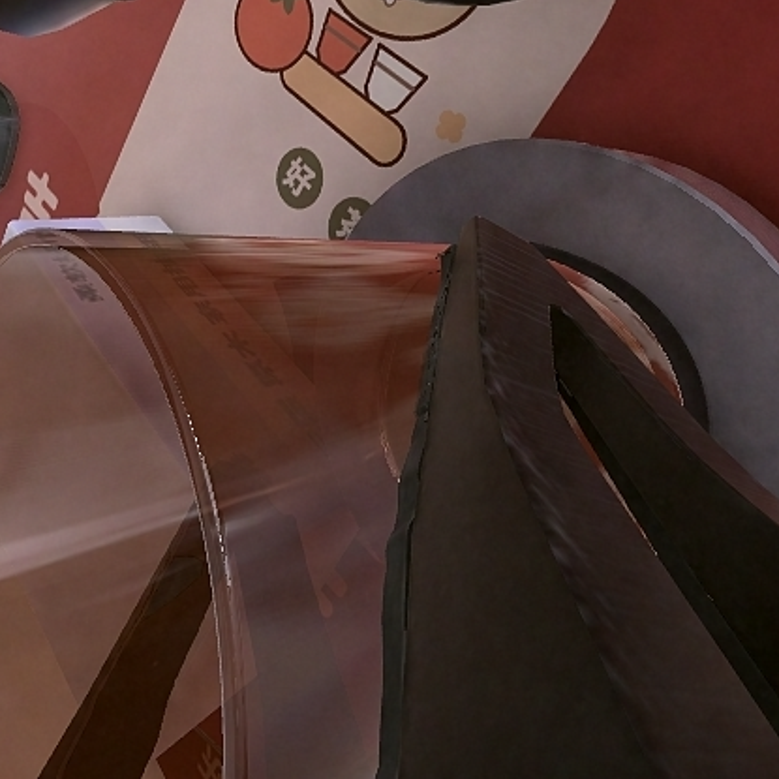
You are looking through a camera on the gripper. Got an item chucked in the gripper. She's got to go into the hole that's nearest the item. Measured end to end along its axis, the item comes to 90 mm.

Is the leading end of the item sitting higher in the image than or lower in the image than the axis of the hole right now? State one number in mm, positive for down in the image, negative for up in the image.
0
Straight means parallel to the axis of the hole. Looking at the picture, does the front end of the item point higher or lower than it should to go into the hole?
lower
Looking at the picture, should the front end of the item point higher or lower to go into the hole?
higher
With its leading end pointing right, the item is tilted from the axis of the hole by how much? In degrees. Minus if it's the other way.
7
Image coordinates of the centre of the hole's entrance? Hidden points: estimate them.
(518, 407)
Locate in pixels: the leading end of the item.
(510, 412)
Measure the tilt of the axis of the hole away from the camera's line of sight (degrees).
28°
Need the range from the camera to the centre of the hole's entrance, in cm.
14.2 cm
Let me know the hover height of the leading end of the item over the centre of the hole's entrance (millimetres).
4 mm
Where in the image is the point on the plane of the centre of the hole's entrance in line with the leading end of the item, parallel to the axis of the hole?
(518, 407)
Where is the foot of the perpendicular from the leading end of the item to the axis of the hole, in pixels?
(510, 412)
